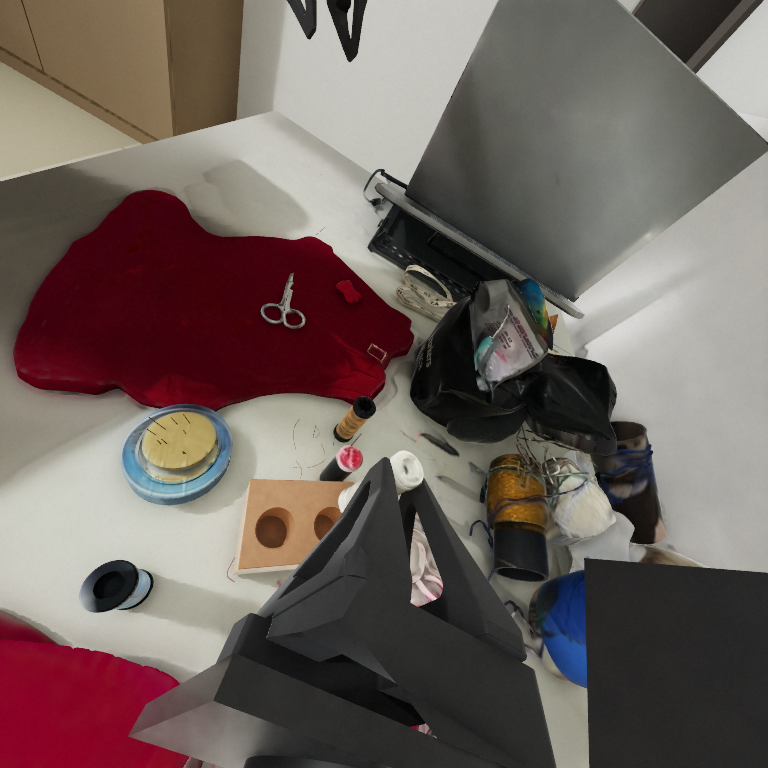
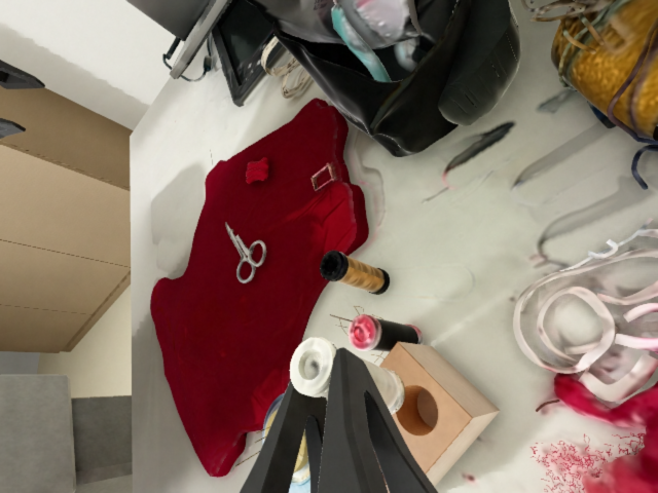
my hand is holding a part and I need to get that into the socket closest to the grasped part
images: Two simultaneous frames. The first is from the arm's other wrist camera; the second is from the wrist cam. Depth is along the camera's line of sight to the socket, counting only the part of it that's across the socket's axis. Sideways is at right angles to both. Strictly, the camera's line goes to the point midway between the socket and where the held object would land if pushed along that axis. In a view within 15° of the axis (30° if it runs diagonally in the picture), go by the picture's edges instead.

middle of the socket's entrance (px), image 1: (331, 525)
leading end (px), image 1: (351, 504)
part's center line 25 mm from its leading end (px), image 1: (374, 489)
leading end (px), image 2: (385, 392)
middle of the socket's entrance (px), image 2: (415, 409)
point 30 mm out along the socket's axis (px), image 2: (384, 415)
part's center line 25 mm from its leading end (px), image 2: (358, 381)
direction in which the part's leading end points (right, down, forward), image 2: [0.56, 0.46, 0.69]
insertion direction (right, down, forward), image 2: [0.63, 0.27, 0.73]
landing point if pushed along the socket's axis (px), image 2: (411, 390)
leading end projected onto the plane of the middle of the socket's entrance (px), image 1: (338, 512)
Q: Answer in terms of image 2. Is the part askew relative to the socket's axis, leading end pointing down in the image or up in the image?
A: down
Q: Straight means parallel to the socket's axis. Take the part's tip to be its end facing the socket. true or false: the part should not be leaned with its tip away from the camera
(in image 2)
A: true
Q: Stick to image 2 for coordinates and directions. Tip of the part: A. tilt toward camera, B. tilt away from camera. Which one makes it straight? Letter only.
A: A
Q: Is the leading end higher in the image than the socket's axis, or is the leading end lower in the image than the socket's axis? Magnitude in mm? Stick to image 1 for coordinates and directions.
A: 7.9 mm higher
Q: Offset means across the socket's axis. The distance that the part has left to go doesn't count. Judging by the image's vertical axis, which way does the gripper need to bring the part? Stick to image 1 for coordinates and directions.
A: Down
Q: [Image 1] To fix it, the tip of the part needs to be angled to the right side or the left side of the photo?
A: It needs to be angled to the right side.
